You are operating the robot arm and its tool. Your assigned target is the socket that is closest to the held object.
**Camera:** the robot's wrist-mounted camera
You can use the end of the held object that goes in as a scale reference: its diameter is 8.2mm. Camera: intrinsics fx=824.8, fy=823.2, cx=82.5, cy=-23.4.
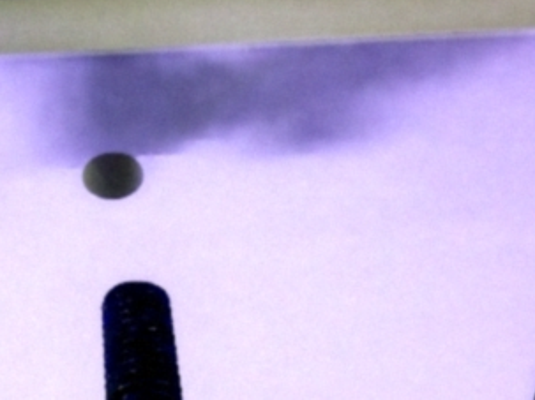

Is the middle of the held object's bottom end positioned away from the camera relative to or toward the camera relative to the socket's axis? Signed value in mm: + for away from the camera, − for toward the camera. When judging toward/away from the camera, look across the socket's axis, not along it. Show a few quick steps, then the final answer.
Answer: Leading end at (135, 301), socket at (112, 176)
Gap along the axis ≈ 24.9 mm
Pushed straight in, it lands at (123, 161)
Its miss has a component of 14.8 px toward the camera
Scale that way ≈ 5.18 px/mm
Offset = 14.8 / 5.18 = 2.9 mm
Answer: -2.9
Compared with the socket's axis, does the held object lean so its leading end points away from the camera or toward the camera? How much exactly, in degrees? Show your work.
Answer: If it were straight, the held object would be seen about 50° from end-on
It's seen about 50° from end-on
Its back end leans 50 - 50 = 0°
Answer: 0 deg
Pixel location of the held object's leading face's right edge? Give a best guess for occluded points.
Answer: (170, 299)
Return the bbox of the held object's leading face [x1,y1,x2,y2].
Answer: [101, 277, 170, 324]
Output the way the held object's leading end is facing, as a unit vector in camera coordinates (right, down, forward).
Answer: [0.00, -0.48, 0.88]
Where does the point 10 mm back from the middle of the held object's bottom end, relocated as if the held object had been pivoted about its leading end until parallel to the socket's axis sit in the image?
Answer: (142, 376)
